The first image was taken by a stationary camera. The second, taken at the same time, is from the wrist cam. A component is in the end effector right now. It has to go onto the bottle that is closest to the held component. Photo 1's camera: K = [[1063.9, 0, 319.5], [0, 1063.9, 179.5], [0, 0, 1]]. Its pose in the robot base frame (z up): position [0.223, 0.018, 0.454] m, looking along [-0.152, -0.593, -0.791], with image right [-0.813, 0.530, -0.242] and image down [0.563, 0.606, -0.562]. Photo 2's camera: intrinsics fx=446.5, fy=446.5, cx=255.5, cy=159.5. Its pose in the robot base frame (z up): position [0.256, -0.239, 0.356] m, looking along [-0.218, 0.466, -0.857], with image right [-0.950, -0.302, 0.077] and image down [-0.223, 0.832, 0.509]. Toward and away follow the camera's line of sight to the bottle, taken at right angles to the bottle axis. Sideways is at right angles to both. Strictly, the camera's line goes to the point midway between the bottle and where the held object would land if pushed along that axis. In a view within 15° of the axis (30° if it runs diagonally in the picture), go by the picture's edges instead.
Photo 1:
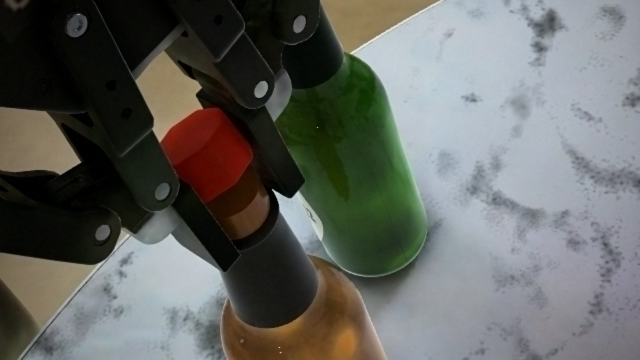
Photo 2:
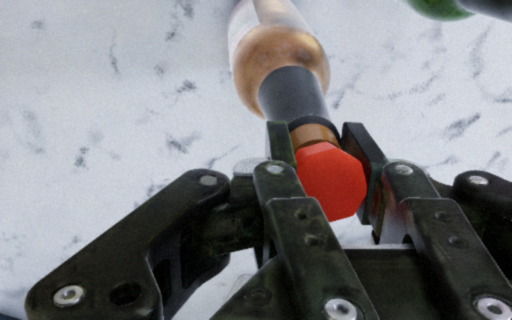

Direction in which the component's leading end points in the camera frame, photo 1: [0.53, 0.67, 0.52]
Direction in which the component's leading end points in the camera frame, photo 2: [-0.06, -0.12, 0.99]
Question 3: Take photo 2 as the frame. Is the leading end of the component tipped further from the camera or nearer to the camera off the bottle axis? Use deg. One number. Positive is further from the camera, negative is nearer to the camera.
23
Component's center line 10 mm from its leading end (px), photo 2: (327, 183)
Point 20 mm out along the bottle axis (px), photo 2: (328, 197)
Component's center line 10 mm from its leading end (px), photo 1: (195, 147)
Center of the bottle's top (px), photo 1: (224, 188)
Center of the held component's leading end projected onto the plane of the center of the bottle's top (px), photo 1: (225, 189)
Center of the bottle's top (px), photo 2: (316, 164)
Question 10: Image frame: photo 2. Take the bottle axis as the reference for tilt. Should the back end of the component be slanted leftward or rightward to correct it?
It should be slanted leftward.
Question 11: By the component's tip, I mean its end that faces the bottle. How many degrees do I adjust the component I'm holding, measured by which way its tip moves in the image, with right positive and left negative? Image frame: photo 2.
8°
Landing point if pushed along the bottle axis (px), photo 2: (316, 165)
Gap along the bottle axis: 8.2 mm
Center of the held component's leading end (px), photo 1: (216, 172)
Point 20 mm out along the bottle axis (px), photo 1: (201, 146)
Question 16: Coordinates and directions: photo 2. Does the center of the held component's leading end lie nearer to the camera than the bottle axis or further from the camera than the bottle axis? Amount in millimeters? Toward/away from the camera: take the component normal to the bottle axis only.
Further, 0.4 mm
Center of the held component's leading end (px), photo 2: (320, 178)
